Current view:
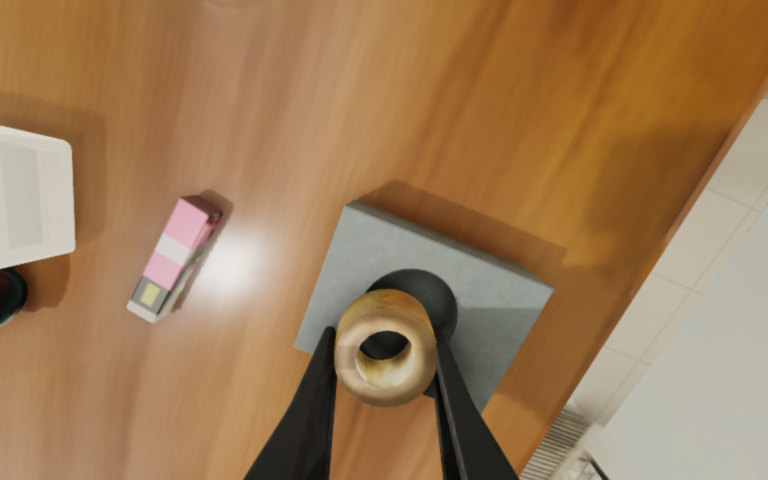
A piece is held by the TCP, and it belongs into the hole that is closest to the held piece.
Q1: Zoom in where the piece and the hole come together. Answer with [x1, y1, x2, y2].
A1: [270, 190, 510, 430]
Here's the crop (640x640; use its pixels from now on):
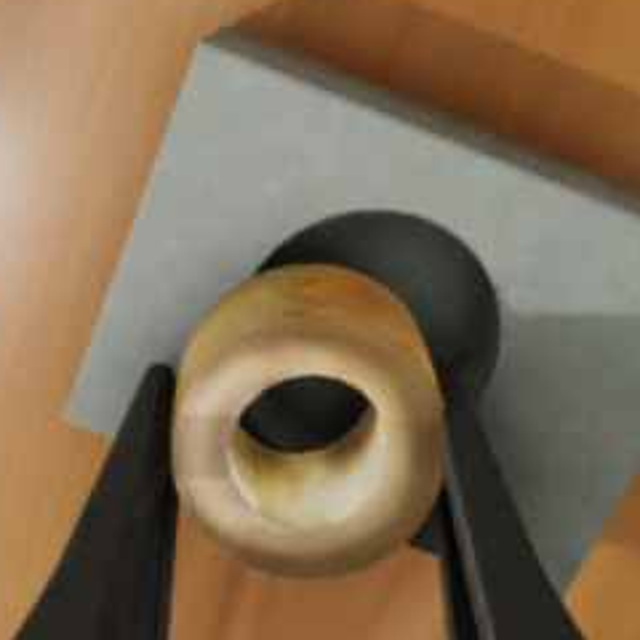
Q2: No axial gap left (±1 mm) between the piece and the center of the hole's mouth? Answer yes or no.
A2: yes
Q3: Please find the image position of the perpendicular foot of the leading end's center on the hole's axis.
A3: (363, 347)
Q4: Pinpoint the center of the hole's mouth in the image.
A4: (362, 344)
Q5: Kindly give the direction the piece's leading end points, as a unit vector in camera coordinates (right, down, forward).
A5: [0.02, -0.23, 0.97]
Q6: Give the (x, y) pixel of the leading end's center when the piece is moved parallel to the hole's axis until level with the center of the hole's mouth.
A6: (300, 384)
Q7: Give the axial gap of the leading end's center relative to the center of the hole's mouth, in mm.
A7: 0.9
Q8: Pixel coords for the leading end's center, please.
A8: (300, 387)
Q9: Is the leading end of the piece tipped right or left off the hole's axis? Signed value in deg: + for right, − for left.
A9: -0.7
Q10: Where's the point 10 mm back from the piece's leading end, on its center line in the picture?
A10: (299, 423)
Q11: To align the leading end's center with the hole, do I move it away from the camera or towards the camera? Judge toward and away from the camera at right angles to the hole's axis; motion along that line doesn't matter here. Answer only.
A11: towards
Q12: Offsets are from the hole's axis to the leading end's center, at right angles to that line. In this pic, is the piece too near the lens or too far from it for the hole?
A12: Too far
